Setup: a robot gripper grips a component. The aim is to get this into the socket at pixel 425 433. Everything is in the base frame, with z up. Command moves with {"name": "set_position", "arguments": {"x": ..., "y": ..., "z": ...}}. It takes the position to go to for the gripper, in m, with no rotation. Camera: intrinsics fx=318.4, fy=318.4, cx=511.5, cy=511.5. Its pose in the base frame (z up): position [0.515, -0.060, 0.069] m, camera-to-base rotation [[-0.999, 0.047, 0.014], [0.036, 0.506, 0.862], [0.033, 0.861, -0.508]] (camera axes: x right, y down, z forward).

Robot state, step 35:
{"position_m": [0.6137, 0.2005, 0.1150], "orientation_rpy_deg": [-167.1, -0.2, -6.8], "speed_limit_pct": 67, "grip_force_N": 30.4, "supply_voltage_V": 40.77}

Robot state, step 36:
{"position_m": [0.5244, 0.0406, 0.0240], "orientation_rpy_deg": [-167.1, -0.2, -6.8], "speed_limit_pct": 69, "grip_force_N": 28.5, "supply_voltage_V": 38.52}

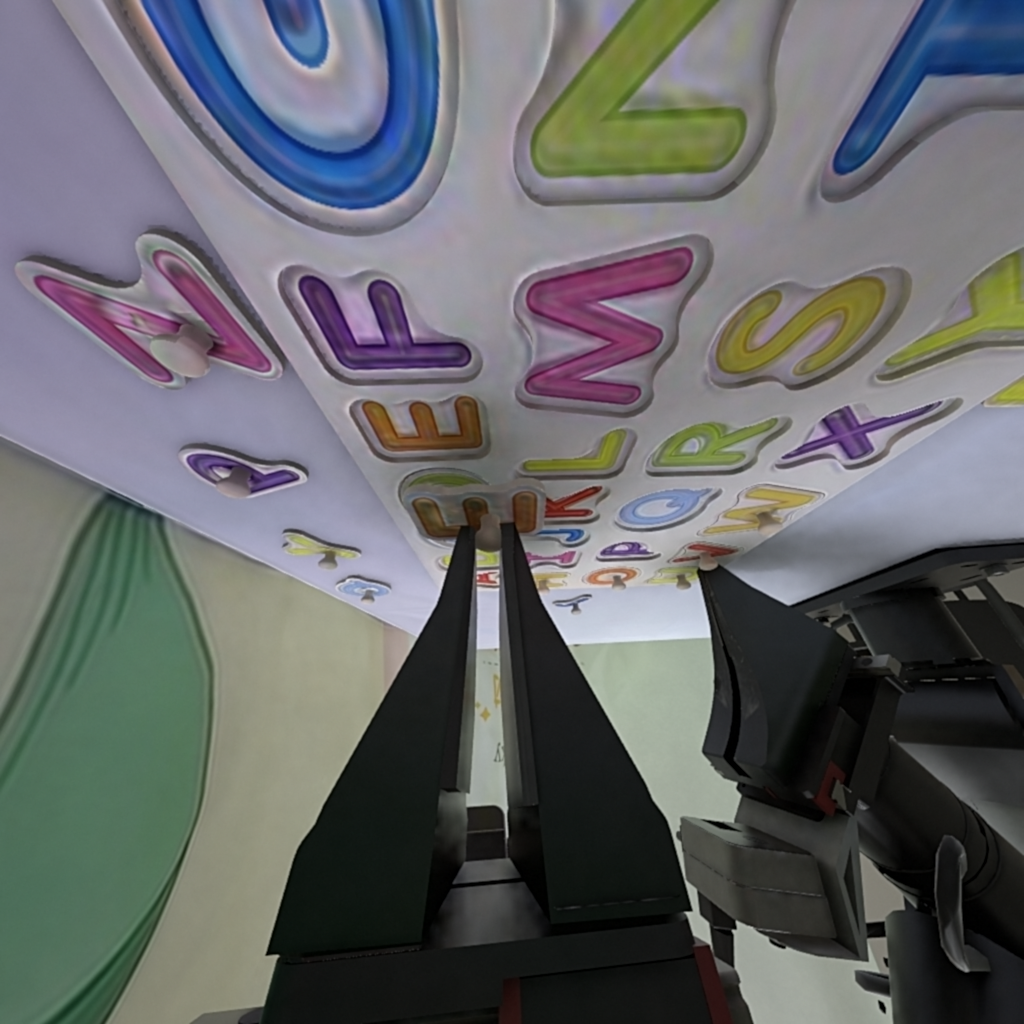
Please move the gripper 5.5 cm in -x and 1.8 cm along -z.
{"name": "set_position", "arguments": {"x": 0.4694, "y": 0.0406, "z": 0.0060}}
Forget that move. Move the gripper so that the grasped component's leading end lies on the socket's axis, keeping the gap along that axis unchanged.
{"name": "set_position", "arguments": {"x": 0.5427, "y": 0.0314, "z": 0.0240}}
